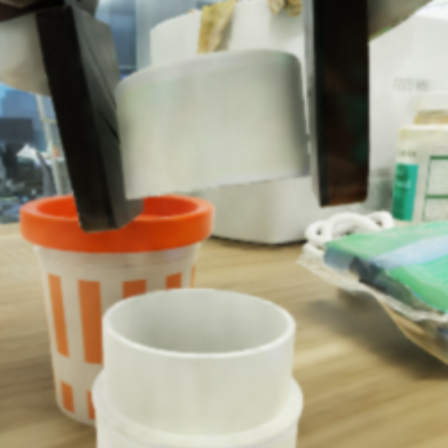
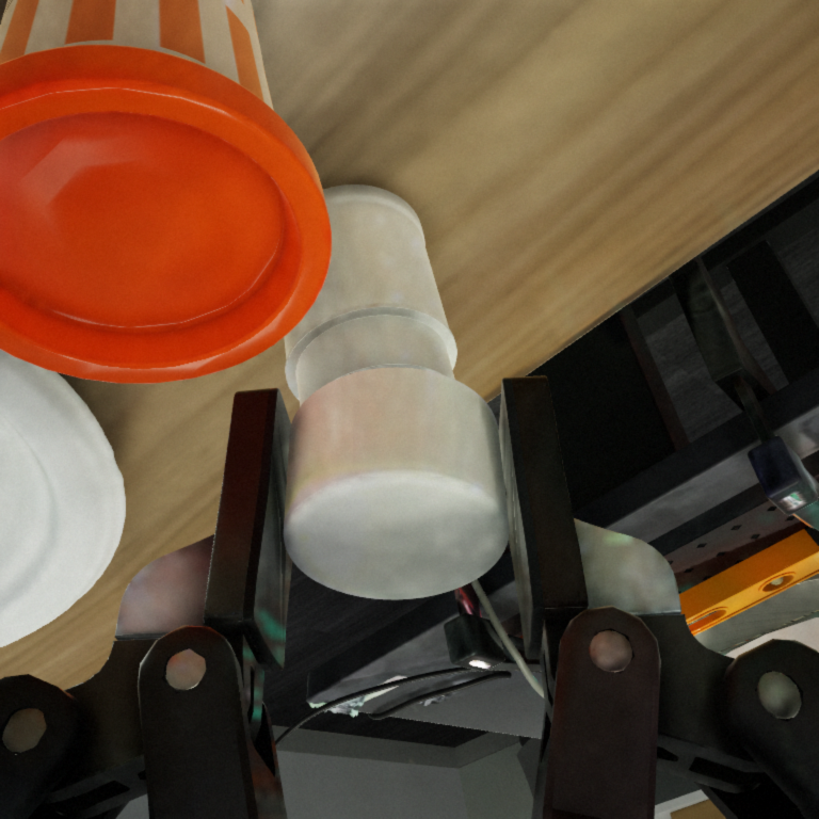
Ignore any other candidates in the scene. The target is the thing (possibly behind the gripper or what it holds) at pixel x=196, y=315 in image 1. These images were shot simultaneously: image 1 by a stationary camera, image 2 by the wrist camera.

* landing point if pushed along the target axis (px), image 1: (214, 283)
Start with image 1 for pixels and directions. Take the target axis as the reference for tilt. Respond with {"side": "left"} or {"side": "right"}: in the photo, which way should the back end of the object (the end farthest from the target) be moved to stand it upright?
{"side": "right"}
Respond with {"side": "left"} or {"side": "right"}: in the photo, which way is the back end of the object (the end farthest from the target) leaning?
{"side": "left"}
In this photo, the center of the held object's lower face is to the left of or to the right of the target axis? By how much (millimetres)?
right, 2.9 mm
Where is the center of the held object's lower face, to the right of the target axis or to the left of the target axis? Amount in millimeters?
right, 2.9 mm
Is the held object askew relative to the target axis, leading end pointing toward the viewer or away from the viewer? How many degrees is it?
toward, 7°
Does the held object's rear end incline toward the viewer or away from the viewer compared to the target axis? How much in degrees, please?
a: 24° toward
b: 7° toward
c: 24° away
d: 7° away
d
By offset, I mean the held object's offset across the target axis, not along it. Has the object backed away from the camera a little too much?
Yes
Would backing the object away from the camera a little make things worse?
Yes
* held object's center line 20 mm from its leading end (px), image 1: (204, 74)
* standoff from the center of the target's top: 17.8 mm
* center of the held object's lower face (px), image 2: (394, 439)
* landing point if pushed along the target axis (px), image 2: (378, 354)
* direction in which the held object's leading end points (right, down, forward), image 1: [0.12, 0.99, 0.12]
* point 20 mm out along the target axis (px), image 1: (198, 186)
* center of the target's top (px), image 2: (381, 416)
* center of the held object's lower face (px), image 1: (216, 188)
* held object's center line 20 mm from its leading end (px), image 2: (396, 547)
